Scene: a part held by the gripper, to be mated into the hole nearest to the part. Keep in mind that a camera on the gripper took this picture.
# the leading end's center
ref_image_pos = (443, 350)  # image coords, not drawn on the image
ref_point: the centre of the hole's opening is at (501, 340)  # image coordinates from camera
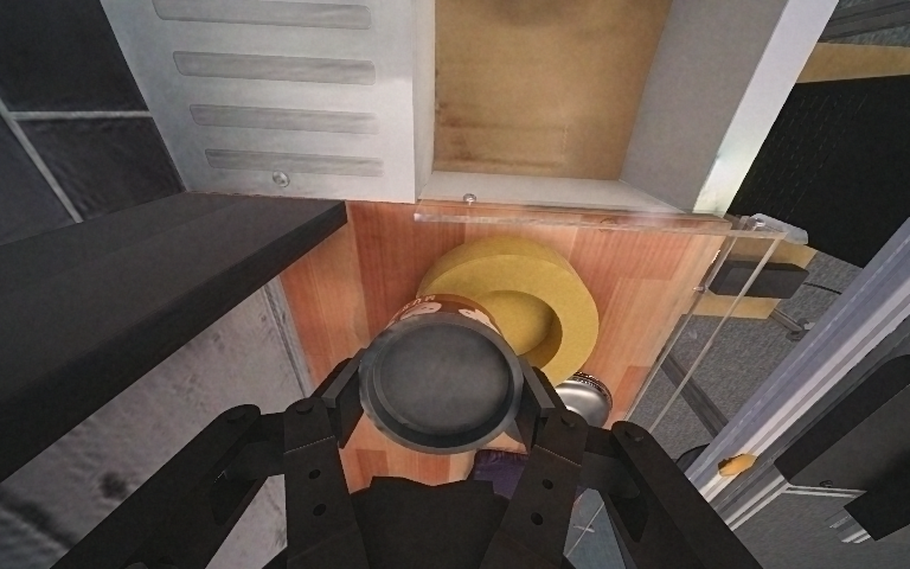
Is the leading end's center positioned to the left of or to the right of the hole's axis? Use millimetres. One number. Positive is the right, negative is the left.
-30.4

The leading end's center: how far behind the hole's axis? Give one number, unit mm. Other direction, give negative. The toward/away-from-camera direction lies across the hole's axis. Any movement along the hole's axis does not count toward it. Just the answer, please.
-7.1

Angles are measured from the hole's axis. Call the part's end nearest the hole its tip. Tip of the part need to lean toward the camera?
Yes

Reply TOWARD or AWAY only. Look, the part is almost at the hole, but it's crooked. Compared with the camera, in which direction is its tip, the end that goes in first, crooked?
AWAY

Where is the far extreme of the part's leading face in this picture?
(447, 401)

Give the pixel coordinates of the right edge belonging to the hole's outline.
(561, 339)

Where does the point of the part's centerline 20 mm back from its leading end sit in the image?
(441, 374)

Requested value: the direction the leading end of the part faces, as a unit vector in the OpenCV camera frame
[0.02, -0.30, 0.95]

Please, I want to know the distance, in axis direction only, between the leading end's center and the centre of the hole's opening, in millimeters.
15.2

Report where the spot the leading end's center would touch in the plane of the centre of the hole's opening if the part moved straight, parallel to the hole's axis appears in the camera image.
(445, 331)

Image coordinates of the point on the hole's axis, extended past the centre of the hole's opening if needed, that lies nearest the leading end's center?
(504, 360)

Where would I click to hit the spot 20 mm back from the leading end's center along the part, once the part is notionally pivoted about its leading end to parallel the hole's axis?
(440, 382)
